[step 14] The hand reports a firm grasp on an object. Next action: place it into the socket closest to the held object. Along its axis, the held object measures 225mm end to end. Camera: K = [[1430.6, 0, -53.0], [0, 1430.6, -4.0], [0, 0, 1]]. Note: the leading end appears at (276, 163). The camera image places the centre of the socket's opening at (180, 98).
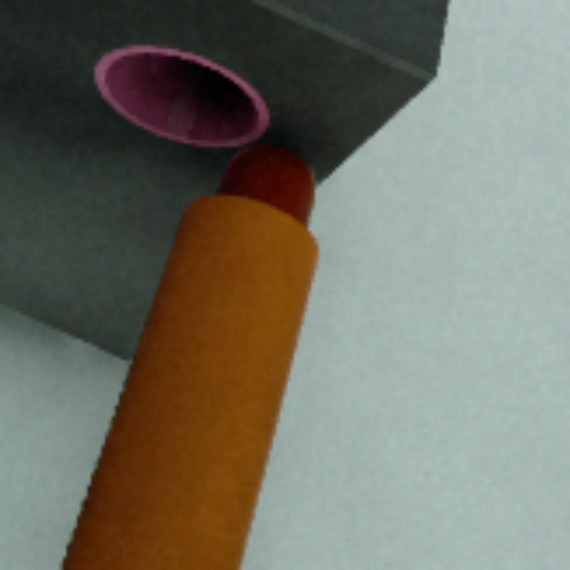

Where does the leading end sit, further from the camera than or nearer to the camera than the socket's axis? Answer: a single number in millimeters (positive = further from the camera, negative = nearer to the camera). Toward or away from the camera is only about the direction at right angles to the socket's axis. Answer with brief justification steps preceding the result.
Leading end at (276, 163), socket at (180, 98)
Gap along the axis ≈ 1.1 mm
Pushed straight in, it lands at (279, 152)
Its miss has a component of 25.9 px further from the camera
Scale that way ≈ 7.35 px/mm
Offset = 25.9 / 7.35 = 3.5 mm
Answer: 3.5

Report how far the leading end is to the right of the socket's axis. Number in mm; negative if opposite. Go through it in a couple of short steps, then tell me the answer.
Leading end at (276, 163), socket at (180, 98)
Gap along the axis ≈ 1.1 mm
Pushed straight in, it lands at (279, 152)
Its miss has a component of 109.5 px to the right
Scale that way ≈ 13.12 px/mm
Offset = 109.5 / 13.12 = 8.3 mm
Answer: 8.3

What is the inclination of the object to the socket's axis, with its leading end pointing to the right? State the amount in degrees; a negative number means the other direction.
3

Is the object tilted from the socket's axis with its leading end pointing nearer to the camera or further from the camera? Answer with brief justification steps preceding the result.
Leading end at (276, 163)
20 mm back along its center line: (211, 372)
If it were straight, that would be at (219, 395)
The difference has a component of 17.0 px nearer to the camera
At about 6.31 px/mm, that's 17.0 / 6.31 = 2.7 mm
Its back end leans asin(2.7 / 20) = 8° that way, so its leading end points further from the camera
Answer: Further
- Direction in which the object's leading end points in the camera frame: [0.38, -0.63, 0.68]
